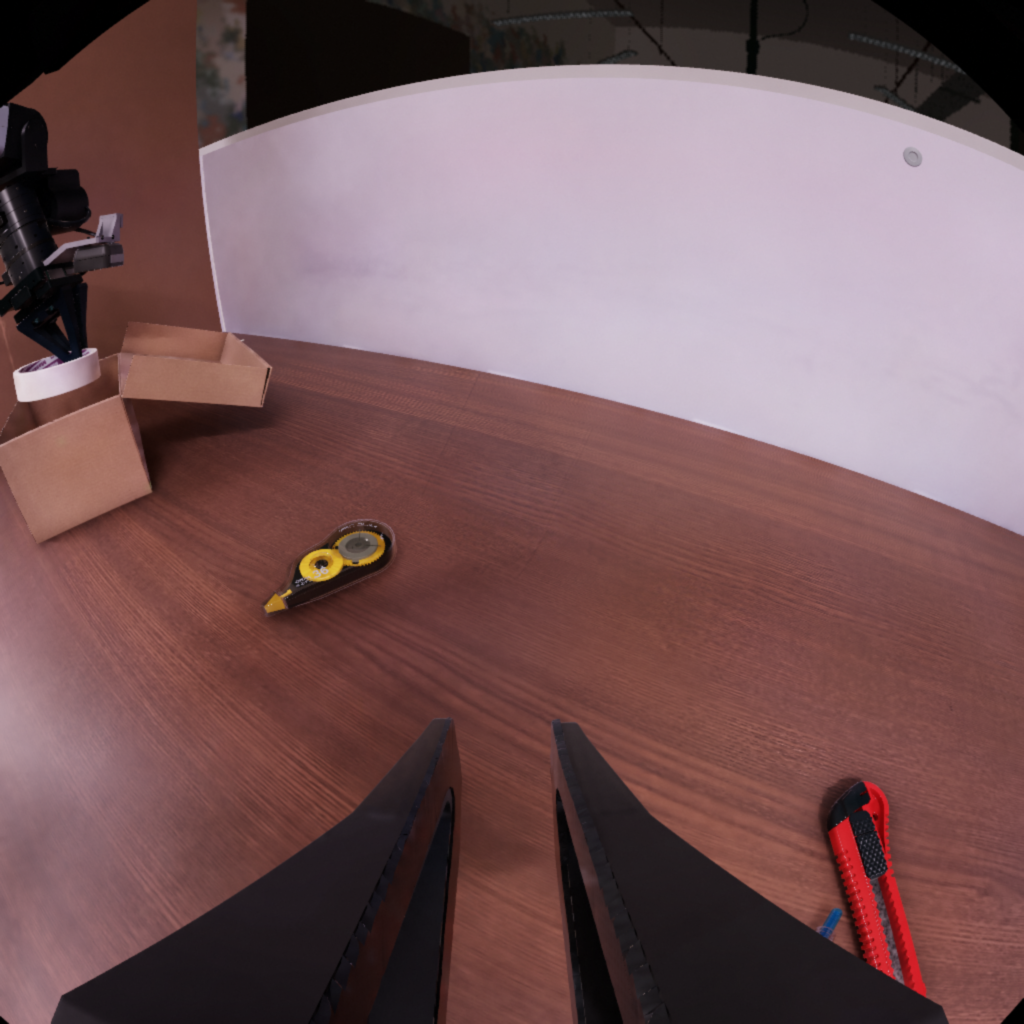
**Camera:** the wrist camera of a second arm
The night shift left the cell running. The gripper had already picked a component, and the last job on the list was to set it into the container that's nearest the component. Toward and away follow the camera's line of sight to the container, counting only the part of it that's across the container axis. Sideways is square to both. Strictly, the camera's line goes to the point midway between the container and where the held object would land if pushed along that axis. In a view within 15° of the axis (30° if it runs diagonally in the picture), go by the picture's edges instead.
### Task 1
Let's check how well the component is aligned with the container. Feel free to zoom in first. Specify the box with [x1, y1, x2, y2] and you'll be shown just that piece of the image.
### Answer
[0, 310, 230, 540]
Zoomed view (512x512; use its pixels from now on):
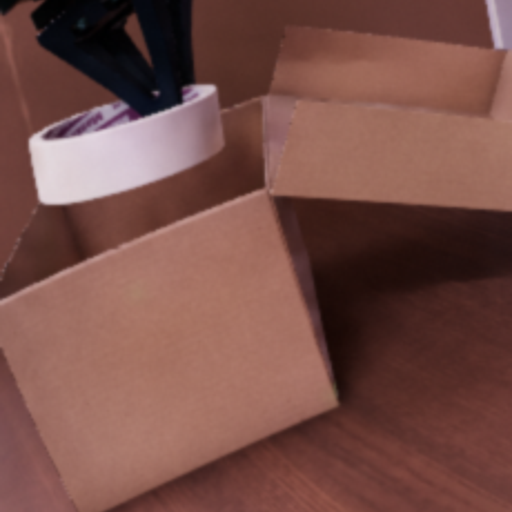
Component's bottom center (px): x=131, y=169
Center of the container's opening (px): x=140, y=183
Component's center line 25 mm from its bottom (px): x=121, y=112
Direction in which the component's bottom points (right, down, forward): [-0.08, 0.87, 0.48]
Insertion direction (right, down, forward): [-0.02, 0.81, 0.58]
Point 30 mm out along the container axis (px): x=122, y=121
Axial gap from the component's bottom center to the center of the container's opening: 13.2 mm
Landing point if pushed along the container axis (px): x=139, y=197
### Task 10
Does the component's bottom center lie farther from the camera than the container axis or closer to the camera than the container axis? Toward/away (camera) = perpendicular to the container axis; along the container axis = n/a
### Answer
Closer
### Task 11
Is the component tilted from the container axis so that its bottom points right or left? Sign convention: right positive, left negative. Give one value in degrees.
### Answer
-7
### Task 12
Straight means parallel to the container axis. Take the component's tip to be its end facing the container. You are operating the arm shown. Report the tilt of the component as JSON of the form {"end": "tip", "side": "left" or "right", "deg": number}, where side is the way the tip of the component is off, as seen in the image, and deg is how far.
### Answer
{"end": "tip", "side": "left", "deg": 7}
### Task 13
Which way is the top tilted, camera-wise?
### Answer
Away from the camera.
